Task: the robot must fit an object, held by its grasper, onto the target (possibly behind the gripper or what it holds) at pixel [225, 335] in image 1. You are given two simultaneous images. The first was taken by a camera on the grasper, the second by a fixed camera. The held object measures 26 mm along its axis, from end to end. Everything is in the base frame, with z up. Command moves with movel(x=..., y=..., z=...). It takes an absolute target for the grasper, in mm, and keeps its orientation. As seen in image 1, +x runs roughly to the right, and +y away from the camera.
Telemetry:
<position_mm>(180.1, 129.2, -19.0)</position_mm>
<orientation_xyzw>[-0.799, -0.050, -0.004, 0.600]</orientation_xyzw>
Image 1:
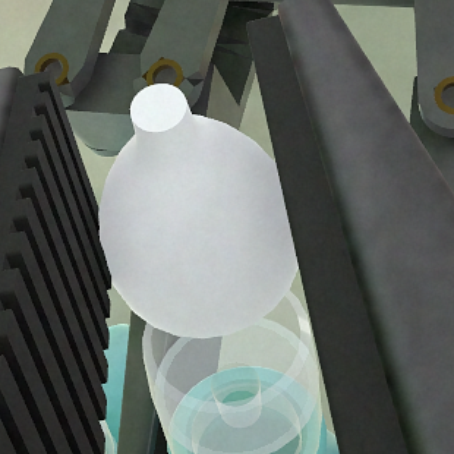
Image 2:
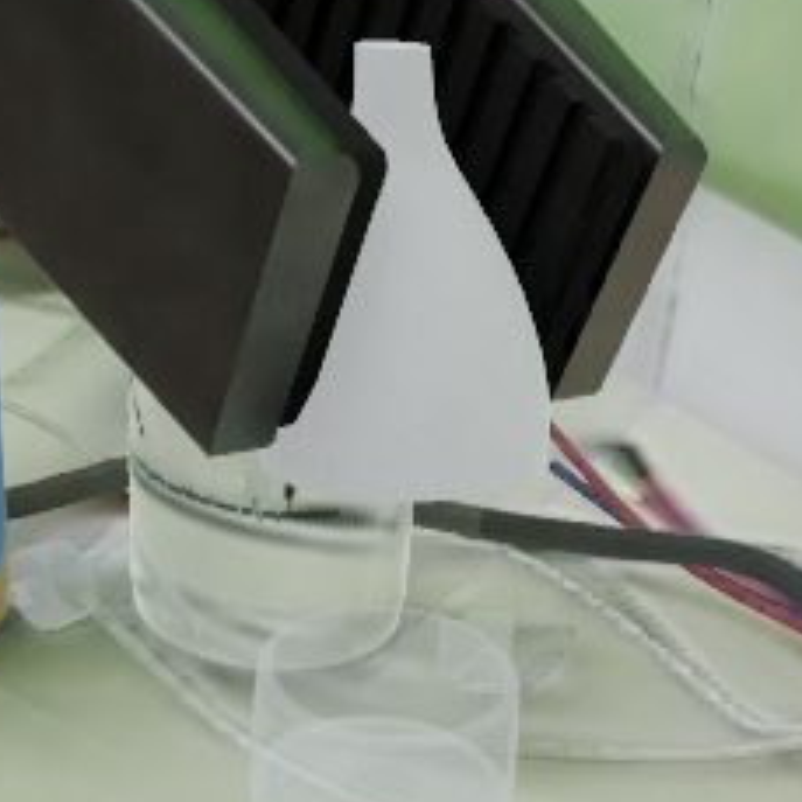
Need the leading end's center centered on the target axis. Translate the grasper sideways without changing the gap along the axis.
movel(x=180.0, y=129.6, z=-19.0)
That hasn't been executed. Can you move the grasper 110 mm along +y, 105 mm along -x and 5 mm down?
movel(x=75.1, y=239.2, z=-24.0)
